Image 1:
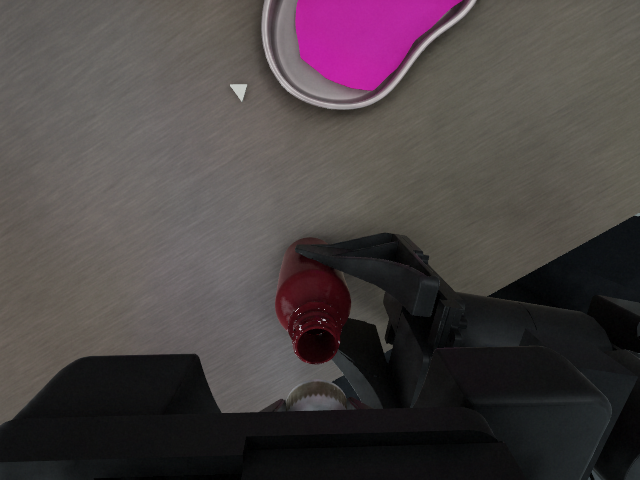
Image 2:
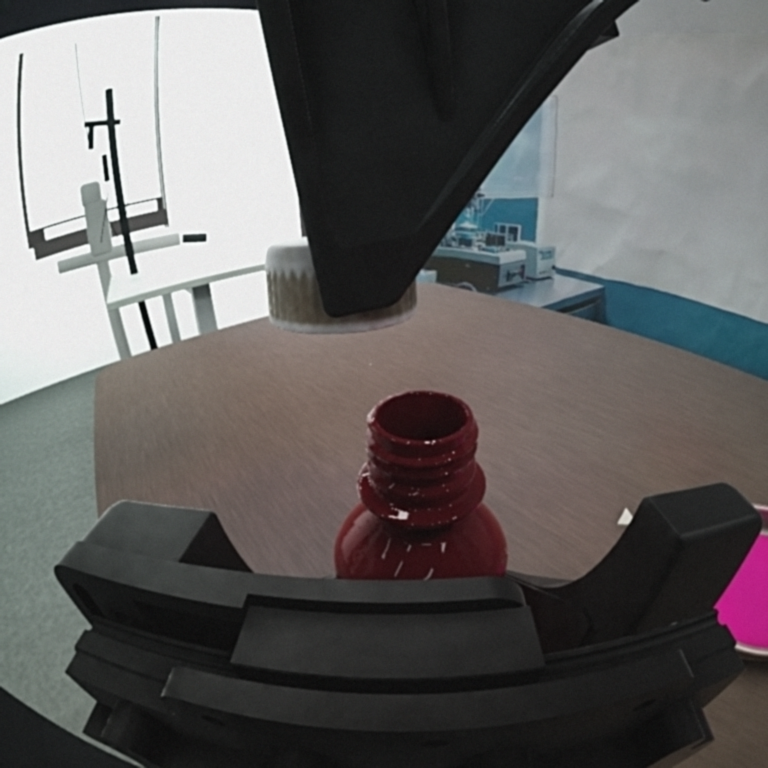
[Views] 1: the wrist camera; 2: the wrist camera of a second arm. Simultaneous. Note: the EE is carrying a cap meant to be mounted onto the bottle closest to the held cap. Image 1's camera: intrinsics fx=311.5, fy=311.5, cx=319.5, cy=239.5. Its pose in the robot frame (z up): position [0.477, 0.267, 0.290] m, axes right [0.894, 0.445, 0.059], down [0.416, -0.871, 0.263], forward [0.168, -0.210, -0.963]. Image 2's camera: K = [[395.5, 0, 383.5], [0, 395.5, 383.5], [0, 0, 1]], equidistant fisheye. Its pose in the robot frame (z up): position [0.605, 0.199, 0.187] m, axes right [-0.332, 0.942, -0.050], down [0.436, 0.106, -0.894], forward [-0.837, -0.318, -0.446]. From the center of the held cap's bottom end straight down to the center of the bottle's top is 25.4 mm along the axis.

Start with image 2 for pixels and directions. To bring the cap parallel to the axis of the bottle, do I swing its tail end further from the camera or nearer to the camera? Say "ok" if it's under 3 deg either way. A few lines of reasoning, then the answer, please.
If it were straight, the cap would be seen about 74° from end-on
It's seen about 75° from end-on
Its tail end leans 75 - 74 = 1° further from the camera, so its leading end points nearer to the camera
Answer: ok
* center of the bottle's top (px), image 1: [316, 346]
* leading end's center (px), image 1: [316, 405]
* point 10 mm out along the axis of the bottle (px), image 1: [317, 357]
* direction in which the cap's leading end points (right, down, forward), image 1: [-0.04, -0.23, 0.97]
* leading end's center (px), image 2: [342, 311]
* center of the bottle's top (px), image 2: [422, 413]
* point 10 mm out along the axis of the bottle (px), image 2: [421, 374]
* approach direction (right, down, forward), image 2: [0.05, 0.89, 0.45]
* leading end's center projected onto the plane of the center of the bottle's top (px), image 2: [353, 417]
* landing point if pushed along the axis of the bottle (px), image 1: [314, 370]
